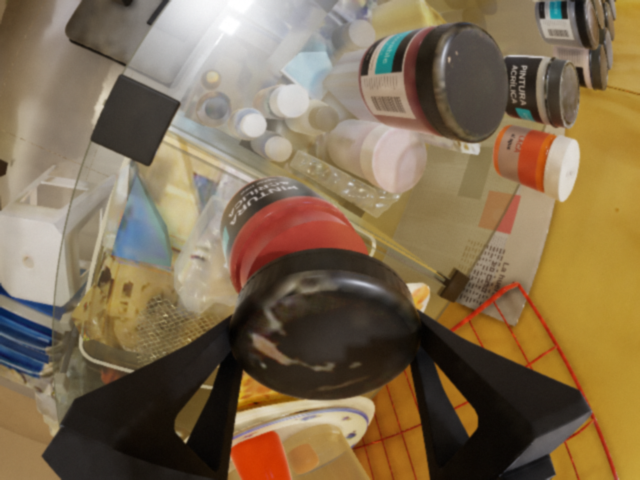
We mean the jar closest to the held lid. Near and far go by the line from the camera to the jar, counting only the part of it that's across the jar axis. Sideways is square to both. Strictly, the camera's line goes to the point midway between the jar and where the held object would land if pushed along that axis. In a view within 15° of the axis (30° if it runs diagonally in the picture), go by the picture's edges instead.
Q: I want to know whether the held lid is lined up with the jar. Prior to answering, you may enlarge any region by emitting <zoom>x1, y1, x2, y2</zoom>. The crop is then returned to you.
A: <zoom>100, 130, 450, 480</zoom>
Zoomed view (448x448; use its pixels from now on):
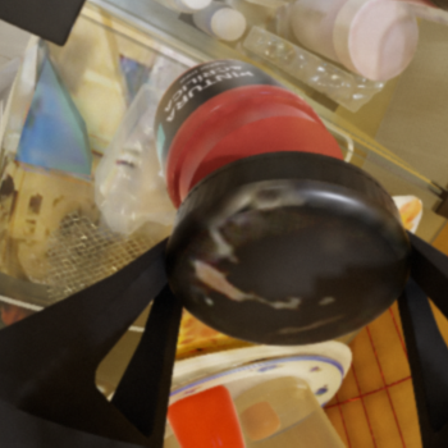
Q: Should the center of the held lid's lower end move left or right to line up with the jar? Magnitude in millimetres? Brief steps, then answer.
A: Leading end at [288, 251], jar at [271, 196]
Gap along the axis ≈ 26.2 mm
Pushed straight on, it lands at [256, 203]
Its miss has a component of 16.1 px left
Scale that way ≈ 2.82 px/mm
Offset = 16.1 / 2.82 = 5.7 mm
So: 5.7 mm right
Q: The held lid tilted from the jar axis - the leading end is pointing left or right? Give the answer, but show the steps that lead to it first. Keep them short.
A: Leading end at [288, 251]
10 mm back along its center line: [288, 276]
If it were straight, that would be at [302, 273]
The difference has a component of 13.3 px left
At about 3.57 px/mm, that's 13.3 / 3.57 = 3.7 mm
Its tail end leans asin(3.7 / 10) = 22° that way, so its leading end points right
So: right
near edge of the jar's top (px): [230, 132]
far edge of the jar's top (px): [302, 243]
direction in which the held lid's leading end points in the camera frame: [0.00, -0.47, 0.88]
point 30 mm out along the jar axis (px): [310, 250]
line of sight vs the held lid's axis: 46°
